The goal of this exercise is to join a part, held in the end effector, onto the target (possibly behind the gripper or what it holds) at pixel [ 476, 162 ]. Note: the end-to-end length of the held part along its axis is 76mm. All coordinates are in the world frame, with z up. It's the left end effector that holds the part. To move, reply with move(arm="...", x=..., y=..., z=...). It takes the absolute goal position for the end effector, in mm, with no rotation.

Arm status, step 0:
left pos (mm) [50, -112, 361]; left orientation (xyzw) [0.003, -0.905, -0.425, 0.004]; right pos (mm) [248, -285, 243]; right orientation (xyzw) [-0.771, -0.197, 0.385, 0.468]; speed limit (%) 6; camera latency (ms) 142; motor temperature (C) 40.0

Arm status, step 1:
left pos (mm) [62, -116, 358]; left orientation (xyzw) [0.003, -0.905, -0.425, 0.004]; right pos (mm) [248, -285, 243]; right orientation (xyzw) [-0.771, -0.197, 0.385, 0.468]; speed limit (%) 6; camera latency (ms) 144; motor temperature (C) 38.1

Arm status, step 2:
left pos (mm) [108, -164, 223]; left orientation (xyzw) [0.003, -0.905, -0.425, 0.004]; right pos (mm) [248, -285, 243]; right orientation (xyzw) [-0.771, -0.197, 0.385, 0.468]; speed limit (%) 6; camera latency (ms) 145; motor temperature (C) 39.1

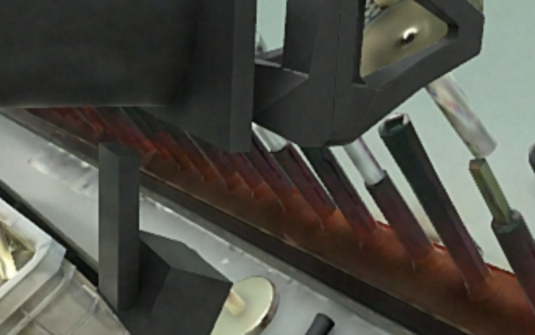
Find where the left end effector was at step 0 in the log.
[50, -112, 361]
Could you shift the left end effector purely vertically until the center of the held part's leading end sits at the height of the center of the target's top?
move(arm="left", x=108, y=-164, z=221)
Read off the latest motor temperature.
39.1 C
